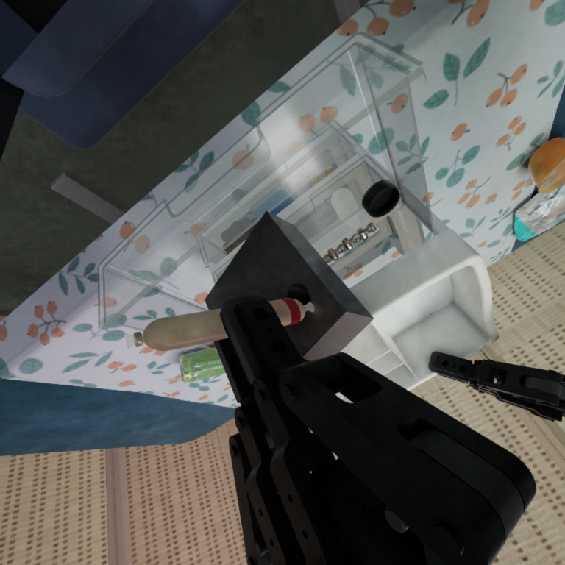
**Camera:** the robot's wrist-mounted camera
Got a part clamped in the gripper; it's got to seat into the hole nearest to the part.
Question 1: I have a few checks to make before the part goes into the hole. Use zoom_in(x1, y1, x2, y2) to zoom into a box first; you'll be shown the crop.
zoom_in(260, 250, 360, 350)
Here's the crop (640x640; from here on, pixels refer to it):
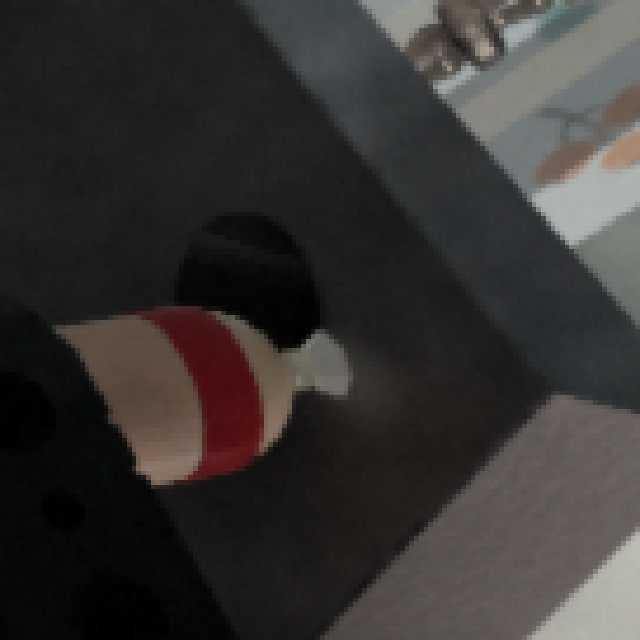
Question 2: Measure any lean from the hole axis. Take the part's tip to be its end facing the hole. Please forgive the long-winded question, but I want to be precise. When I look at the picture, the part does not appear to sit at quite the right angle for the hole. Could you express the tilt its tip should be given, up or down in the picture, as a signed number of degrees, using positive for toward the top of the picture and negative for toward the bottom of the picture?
-18°
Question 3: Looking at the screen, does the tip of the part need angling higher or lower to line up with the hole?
Lower
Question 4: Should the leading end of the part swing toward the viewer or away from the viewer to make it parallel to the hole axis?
away
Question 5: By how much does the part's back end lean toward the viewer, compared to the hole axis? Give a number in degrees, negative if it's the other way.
-9
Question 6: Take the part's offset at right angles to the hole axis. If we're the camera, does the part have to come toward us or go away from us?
away from us
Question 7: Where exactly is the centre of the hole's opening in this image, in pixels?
[244, 308]
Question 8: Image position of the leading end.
[329, 363]
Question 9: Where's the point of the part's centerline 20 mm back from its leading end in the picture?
[138, 398]
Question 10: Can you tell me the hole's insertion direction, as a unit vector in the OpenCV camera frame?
[0.68, 0.20, 0.70]
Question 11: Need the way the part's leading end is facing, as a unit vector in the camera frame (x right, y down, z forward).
[0.82, -0.09, 0.56]
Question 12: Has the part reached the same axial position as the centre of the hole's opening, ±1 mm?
yes
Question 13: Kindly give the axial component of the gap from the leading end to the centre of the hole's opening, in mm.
1 mm
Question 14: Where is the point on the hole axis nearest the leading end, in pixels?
[237, 306]
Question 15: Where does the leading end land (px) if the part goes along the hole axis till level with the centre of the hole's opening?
[336, 364]
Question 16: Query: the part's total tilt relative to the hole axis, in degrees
20°
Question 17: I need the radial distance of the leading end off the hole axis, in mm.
12 mm
